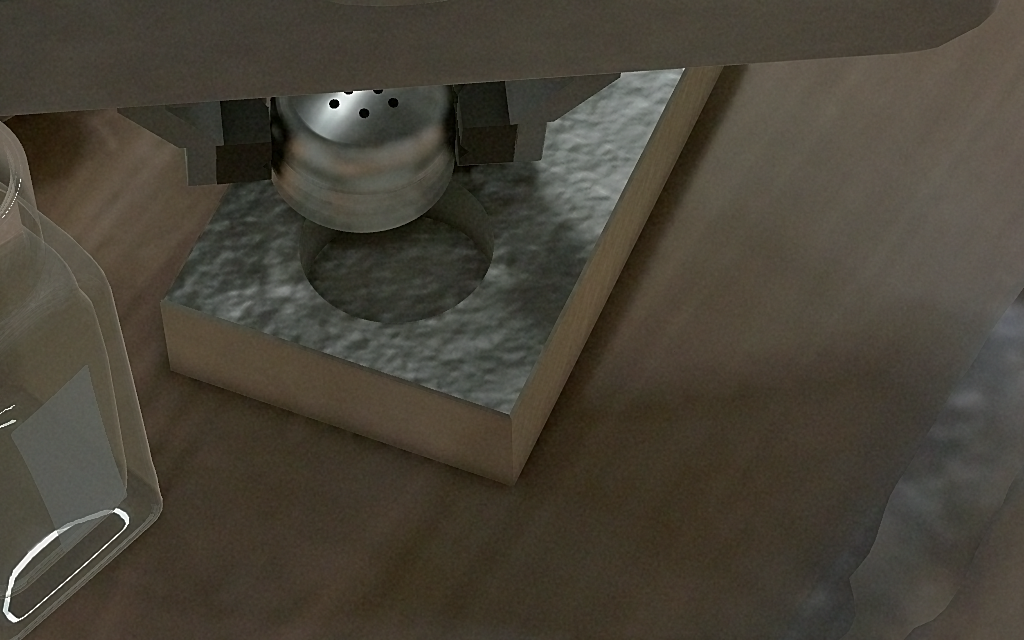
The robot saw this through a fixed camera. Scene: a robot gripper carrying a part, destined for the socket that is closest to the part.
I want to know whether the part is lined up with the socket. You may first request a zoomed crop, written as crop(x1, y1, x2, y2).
crop(90, 0, 550, 460)
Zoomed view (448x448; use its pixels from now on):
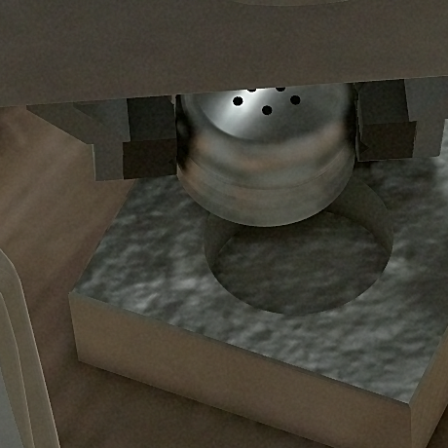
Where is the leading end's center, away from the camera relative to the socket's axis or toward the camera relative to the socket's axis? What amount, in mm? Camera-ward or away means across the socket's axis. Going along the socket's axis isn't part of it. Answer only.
Away, 18.4 mm
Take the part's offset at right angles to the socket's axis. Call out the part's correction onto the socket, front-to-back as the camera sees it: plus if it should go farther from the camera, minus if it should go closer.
-18.4 mm
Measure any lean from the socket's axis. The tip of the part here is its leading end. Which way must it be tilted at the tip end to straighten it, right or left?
right
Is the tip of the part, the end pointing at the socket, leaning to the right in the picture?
No
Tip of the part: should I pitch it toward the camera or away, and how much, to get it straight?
Toward, 3°
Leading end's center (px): (263, 151)
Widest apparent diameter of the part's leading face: 183 px
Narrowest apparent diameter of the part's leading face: 148 px
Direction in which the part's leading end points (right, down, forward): [-0.05, 0.54, 0.84]
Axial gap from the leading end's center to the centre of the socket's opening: 2.2 mm
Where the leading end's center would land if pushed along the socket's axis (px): (264, 158)
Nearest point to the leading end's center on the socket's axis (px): (298, 230)
